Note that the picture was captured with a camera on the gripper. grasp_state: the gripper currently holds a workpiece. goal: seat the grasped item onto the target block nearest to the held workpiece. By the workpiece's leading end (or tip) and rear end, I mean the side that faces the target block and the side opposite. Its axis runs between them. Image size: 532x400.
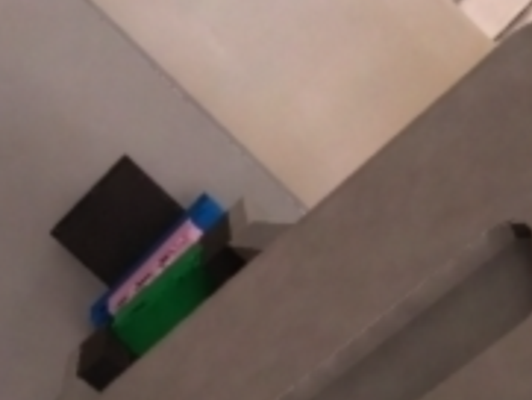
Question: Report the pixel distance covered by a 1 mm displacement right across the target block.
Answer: 3.8

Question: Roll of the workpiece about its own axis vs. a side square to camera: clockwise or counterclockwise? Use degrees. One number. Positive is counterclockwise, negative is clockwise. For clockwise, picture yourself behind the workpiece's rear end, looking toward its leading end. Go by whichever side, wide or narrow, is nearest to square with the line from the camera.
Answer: -36

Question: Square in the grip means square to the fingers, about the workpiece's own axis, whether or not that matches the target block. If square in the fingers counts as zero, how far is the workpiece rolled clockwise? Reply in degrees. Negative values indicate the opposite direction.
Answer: +1

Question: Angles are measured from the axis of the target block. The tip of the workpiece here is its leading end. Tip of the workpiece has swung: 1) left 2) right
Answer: 2

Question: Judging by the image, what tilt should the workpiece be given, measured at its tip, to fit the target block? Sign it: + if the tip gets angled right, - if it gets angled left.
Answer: -11°

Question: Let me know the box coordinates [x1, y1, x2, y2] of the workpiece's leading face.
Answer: [116, 229, 256, 354]

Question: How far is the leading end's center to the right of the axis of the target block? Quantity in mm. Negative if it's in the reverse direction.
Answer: +3

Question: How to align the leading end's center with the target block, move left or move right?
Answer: left

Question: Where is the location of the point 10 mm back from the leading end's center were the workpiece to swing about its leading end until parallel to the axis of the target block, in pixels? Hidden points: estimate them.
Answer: (188, 307)

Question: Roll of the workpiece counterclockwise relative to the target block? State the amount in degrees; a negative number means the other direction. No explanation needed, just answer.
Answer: -1

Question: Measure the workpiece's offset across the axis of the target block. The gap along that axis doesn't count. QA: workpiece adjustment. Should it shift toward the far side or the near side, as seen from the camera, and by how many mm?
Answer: Far side, 6 mm

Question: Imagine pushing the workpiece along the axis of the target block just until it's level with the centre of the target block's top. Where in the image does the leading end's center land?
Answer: (177, 268)

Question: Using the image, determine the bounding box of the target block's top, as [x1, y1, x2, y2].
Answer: [114, 234, 230, 348]

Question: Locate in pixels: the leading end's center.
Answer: (184, 293)

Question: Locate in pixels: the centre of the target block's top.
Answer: (171, 292)

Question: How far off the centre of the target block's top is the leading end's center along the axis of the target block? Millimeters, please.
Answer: 21 mm
